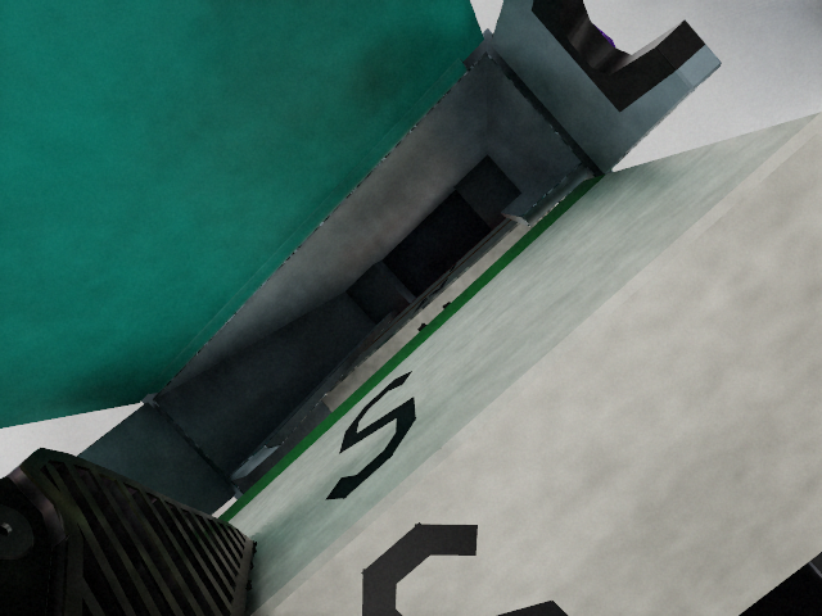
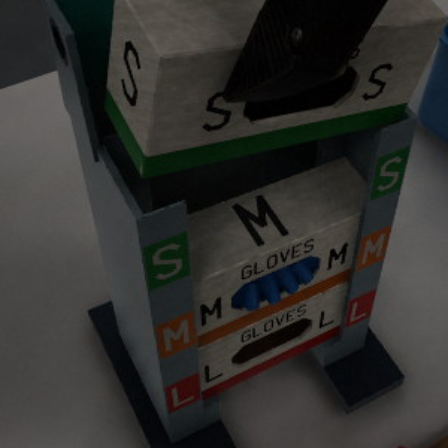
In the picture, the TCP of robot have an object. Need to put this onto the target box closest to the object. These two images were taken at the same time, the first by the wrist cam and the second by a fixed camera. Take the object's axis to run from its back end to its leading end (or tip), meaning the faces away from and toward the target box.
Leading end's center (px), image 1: [439, 420]
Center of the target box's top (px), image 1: [458, 342]
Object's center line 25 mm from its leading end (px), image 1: [449, 467]
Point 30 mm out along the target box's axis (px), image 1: [452, 365]
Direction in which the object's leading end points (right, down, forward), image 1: [-0.02, -0.17, 0.99]
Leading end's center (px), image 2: [263, 115]
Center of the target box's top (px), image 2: [260, 219]
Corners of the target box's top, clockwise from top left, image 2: [122, 237], [345, 154], [386, 204], [155, 299]
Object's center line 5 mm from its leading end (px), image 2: [265, 108]
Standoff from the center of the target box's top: 77.2 mm
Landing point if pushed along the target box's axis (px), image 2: [260, 218]
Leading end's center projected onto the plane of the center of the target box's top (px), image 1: [458, 340]

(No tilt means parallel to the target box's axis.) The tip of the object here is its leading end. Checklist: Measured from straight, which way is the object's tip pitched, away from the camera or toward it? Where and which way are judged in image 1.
The tip is pitched 5° away from the camera.

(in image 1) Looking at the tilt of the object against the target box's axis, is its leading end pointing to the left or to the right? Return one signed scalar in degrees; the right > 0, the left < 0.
-10

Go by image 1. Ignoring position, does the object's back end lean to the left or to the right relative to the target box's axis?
Right
